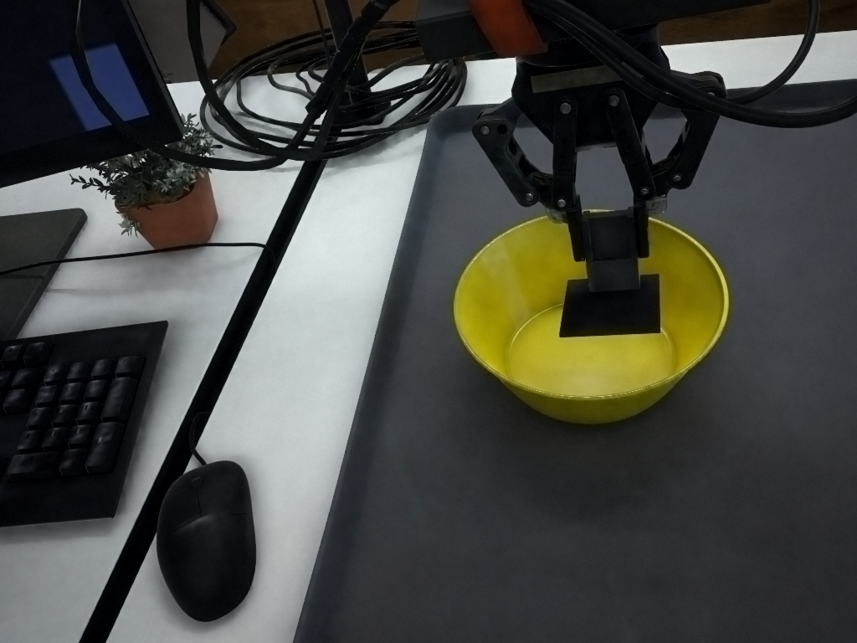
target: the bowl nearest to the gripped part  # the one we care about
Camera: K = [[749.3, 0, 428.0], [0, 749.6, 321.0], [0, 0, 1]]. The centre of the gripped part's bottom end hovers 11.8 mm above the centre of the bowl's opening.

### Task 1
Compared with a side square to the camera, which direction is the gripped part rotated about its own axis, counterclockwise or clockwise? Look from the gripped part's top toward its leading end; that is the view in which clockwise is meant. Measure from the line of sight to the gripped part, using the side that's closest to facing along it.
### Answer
Clockwise

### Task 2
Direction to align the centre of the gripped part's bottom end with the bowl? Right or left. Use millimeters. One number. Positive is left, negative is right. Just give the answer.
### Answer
15.8

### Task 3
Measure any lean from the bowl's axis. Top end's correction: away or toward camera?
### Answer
toward

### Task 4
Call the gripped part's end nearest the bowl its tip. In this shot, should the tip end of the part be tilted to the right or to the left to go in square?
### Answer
It should be tilted to the left.

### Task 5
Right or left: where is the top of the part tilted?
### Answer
left

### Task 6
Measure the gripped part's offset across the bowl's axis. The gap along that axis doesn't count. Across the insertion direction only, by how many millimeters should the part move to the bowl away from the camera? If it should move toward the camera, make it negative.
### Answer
+28.6 mm
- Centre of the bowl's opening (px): [585, 292]
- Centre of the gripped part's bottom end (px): [611, 310]
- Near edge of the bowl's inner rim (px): [586, 395]
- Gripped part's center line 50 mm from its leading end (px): [603, 236]
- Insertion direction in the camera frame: [0.18, 0.69, 0.70]
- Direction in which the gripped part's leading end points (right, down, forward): [0.20, 0.86, 0.46]
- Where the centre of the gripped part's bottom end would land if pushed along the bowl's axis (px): [611, 323]
